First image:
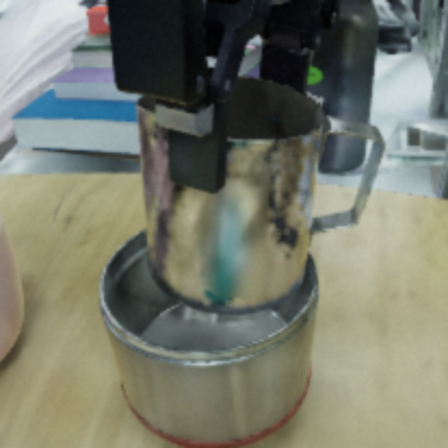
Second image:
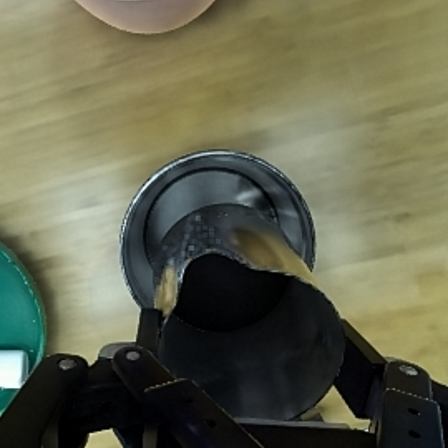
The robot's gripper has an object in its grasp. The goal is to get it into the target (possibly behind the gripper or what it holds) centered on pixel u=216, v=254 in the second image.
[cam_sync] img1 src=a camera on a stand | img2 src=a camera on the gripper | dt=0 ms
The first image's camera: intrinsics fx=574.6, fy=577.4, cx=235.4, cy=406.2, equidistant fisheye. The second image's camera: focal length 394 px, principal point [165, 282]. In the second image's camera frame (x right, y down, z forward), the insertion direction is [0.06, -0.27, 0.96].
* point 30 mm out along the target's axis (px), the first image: [203, 224]
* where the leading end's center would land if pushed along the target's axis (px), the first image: [226, 272]
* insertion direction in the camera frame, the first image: [0.03, 0.60, 0.80]
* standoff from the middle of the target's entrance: 8 mm
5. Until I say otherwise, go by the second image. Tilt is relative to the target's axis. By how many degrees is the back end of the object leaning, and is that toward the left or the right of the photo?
2.1°, toward the right.
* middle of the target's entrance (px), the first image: [207, 272]
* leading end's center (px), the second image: [223, 273]
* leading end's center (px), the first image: [226, 260]
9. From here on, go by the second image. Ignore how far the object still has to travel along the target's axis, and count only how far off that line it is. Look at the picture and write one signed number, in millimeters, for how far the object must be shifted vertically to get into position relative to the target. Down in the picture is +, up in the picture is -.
-9 mm
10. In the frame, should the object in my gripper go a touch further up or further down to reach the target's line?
up
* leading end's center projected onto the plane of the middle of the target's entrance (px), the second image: [222, 269]
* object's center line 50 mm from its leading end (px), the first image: [234, 175]
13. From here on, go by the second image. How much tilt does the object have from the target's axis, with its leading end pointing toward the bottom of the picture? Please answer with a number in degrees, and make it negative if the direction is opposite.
-6.4
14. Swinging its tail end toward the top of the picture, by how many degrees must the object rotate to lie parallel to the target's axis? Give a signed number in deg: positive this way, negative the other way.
6.4
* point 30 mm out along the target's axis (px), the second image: [219, 266]
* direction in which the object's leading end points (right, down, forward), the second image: [0.02, -0.38, 0.92]
